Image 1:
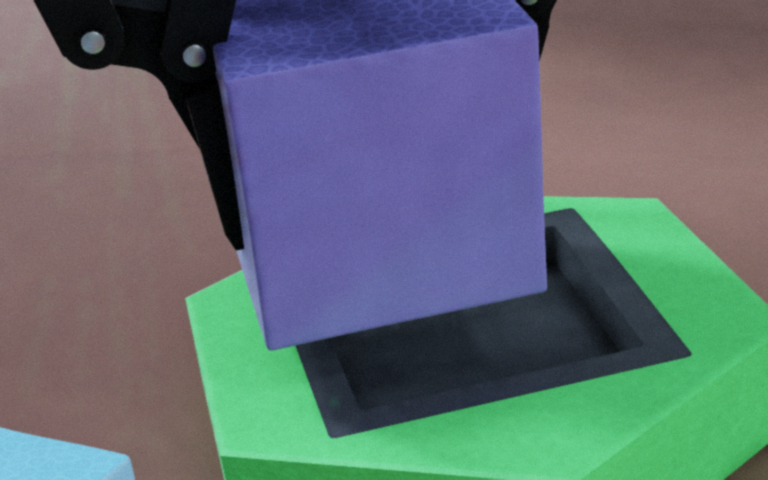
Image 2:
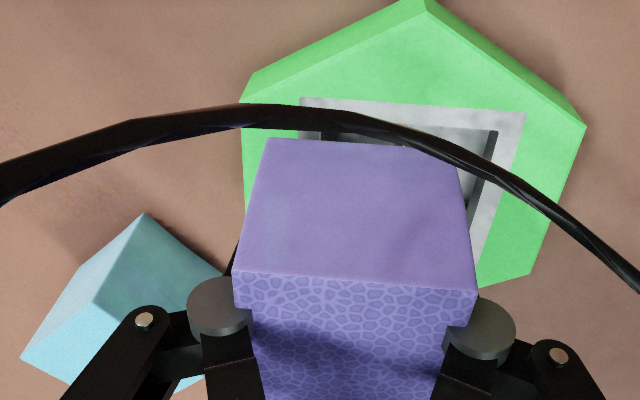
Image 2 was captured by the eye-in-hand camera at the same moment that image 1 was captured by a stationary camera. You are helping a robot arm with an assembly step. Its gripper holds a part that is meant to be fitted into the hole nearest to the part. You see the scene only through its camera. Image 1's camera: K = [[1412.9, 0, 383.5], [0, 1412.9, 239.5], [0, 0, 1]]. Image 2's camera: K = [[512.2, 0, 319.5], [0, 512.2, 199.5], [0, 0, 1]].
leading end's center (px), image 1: (379, 253)
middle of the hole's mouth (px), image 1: (466, 308)
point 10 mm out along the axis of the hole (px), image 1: (462, 270)
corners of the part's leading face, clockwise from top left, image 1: (226, 218), (472, 169), (554, 292), (266, 353)
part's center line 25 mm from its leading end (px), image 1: (368, 152)
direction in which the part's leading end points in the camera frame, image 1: [0.10, 0.86, 0.50]
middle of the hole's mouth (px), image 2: (397, 195)
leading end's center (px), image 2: (352, 211)
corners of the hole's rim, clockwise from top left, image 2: (319, 117), (499, 130), (463, 262), (314, 249)
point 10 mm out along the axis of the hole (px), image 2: (398, 211)
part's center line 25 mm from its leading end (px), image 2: (349, 261)
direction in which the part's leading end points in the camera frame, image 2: [0.08, -0.63, 0.77]
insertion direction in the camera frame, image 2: [0.08, -0.58, 0.81]
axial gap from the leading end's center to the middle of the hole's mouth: 16.9 mm
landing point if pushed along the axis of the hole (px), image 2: (353, 185)
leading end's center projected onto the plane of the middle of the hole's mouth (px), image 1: (388, 318)

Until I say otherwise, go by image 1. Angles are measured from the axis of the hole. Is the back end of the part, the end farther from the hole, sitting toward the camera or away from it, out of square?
Toward the camera

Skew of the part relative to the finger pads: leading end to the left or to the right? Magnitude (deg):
0°

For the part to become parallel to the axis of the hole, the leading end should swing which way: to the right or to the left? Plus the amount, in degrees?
right, 1°

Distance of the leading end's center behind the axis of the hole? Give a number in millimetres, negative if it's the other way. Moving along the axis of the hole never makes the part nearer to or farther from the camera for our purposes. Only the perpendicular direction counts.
-0.3

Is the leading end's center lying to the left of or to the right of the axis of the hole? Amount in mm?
left, 17.9 mm

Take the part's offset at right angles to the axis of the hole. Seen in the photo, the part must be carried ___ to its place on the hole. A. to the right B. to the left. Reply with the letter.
A

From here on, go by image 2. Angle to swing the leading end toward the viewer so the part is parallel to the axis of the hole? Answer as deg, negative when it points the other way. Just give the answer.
-4

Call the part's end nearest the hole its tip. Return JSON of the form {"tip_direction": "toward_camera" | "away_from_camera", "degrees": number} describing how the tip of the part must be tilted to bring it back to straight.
{"tip_direction": "away_from_camera", "degrees": 4}
